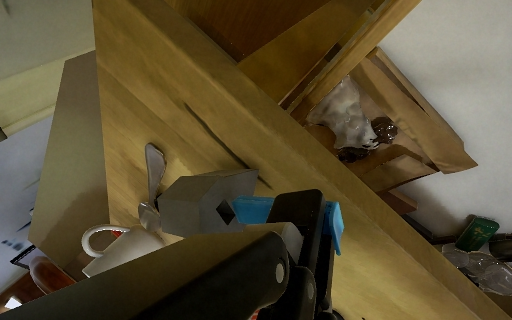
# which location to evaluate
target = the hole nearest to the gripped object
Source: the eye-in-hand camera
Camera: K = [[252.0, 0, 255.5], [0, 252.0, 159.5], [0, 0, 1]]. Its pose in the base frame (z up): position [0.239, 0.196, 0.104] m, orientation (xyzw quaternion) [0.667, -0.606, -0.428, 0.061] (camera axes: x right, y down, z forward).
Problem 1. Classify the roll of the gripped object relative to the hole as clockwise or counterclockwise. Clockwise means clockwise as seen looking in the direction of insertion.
Clockwise
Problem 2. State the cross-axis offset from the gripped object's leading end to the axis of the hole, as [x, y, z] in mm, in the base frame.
[-1.7, -0.7, 2.0]
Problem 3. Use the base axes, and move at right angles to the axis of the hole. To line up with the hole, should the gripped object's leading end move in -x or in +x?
-x
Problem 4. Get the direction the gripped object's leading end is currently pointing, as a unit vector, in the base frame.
[-0.38, 0.93, 0.00]
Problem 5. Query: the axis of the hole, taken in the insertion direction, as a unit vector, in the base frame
[-0.38, 0.92, 0.00]
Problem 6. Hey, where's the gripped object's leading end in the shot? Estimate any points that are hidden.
(239, 208)
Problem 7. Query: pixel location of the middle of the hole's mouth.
(226, 212)
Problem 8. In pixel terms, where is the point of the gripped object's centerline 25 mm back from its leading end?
(275, 213)
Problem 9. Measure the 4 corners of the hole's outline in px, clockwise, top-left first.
(224, 198), (235, 214), (227, 226), (215, 209)
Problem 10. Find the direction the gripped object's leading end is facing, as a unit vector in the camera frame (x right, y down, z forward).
[-0.76, 0.04, 0.65]
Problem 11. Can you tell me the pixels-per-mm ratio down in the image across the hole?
1.8
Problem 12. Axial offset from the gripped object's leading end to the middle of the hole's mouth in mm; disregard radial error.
10.3 mm
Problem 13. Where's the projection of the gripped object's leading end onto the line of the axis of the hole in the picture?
(238, 213)
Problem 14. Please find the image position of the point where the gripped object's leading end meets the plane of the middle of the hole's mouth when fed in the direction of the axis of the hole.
(226, 207)
